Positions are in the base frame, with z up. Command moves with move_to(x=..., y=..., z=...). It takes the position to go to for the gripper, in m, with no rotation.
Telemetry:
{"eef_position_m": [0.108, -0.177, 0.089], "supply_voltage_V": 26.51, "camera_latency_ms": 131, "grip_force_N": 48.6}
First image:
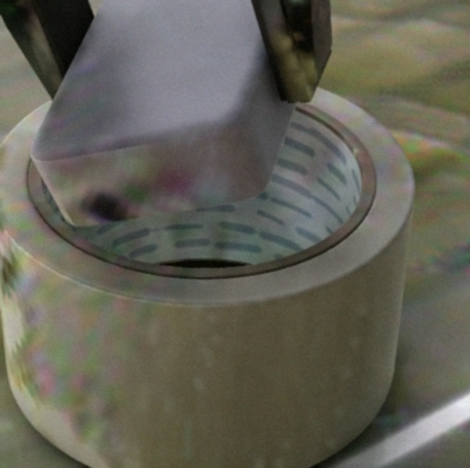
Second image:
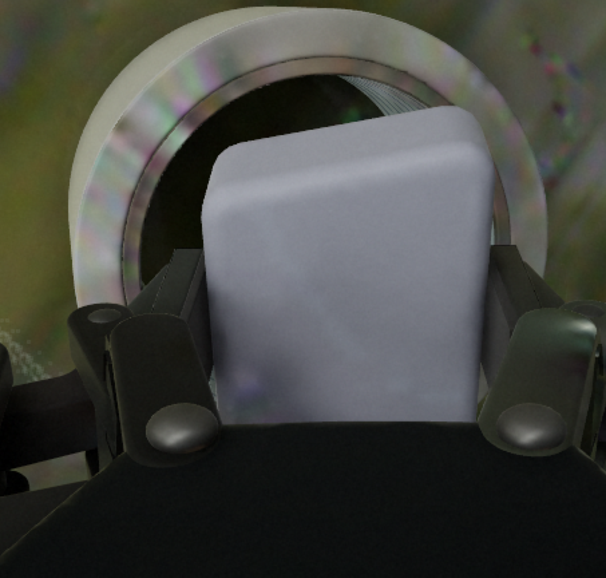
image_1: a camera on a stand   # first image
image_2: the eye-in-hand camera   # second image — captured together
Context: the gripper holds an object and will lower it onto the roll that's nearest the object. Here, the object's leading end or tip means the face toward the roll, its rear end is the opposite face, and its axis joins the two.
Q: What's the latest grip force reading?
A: 48.6 N
